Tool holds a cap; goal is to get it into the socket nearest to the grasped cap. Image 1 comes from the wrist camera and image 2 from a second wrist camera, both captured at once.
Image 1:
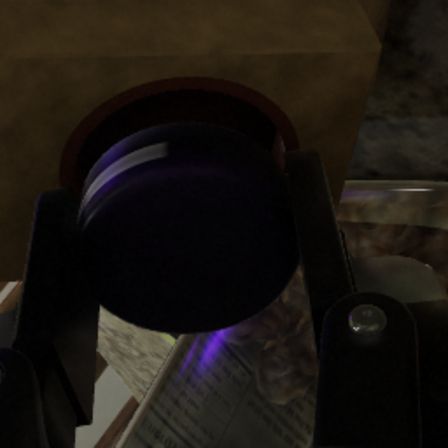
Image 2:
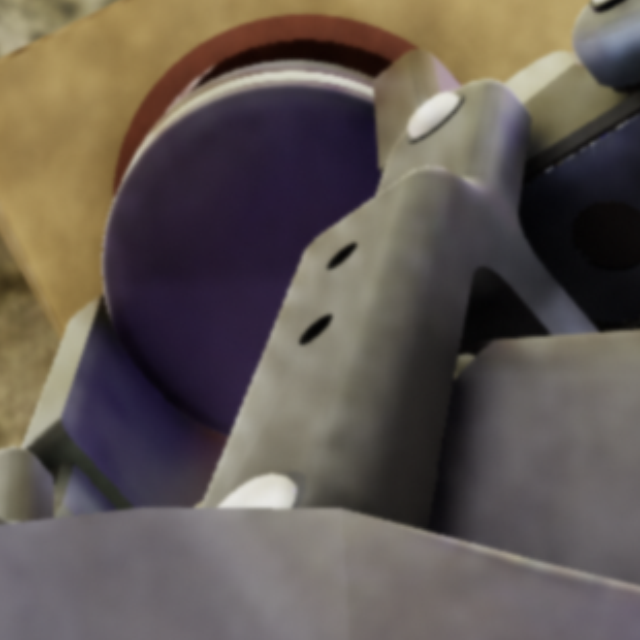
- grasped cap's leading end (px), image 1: [186, 207]
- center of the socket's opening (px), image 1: [181, 171]
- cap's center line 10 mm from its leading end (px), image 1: [187, 243]
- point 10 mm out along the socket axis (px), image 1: [187, 208]
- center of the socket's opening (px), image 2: [308, 216]
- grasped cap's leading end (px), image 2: [294, 232]
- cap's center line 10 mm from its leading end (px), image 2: [292, 262]
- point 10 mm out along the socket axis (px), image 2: [294, 236]
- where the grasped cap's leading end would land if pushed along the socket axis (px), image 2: [307, 214]
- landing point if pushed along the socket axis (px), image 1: [180, 172]
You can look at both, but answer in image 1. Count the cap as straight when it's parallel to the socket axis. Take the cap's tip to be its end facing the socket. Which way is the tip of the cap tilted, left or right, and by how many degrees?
Right, 4 degrees
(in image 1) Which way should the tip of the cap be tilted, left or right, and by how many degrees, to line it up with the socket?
Left, 4 degrees
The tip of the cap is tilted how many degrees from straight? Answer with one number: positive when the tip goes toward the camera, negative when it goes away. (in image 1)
-8°
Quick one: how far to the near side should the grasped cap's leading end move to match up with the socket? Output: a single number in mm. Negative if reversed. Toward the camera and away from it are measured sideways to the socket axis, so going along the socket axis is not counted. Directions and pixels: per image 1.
+0.3
